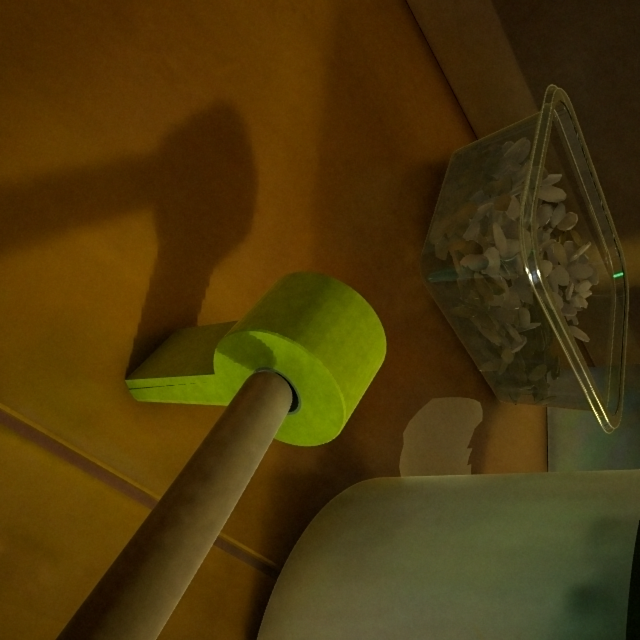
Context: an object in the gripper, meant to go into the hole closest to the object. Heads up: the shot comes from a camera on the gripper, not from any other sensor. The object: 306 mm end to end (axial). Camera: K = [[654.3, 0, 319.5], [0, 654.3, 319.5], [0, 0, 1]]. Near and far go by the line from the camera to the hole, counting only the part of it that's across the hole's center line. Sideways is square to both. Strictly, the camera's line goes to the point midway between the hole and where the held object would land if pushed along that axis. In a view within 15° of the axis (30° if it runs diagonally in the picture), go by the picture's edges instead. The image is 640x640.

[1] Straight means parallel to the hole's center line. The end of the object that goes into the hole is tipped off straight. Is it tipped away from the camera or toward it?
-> away
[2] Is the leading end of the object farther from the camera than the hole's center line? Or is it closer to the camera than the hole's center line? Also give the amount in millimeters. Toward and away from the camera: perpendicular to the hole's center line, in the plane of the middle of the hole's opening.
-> 9.3 mm closer
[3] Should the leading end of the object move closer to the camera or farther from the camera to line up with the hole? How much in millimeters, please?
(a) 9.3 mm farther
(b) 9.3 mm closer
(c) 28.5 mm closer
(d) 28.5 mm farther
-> a
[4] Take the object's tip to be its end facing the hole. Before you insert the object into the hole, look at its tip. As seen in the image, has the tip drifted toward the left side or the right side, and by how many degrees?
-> The left side, 3.9 degrees
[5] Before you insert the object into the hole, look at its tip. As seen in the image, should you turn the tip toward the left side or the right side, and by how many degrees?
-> The right side, 3.9 degrees
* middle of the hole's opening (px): (276, 391)
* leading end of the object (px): (272, 387)
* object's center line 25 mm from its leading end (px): (227, 459)
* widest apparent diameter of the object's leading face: 47 px
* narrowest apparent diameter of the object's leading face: 35 px
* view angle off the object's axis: 42.0°
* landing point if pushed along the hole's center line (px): (286, 369)
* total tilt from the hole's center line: 11.7°
